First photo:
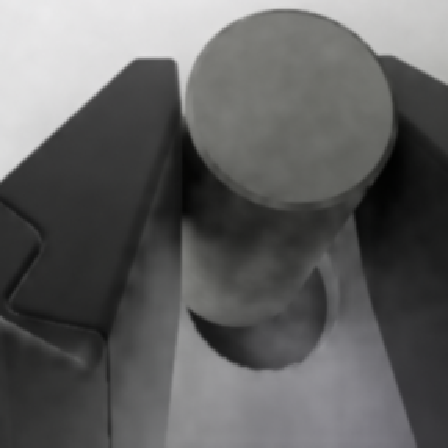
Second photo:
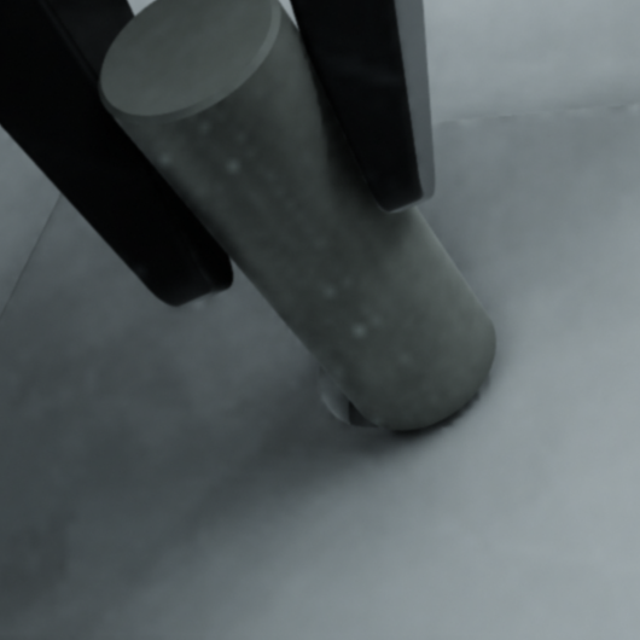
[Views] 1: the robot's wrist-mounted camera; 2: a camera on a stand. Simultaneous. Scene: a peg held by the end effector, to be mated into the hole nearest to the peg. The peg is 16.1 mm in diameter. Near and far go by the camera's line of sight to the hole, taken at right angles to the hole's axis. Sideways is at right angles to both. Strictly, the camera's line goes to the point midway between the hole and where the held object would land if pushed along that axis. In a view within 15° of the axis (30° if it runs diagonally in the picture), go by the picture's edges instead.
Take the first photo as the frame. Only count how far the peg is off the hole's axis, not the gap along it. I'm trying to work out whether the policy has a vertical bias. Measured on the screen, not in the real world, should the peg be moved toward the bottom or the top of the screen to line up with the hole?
Bottom
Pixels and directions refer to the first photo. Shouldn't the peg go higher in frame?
No
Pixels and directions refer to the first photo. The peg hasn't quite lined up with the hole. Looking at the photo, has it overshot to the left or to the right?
It has overshot to the left.
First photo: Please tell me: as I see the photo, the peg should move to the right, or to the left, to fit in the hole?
To the right
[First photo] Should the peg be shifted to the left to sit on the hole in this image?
No
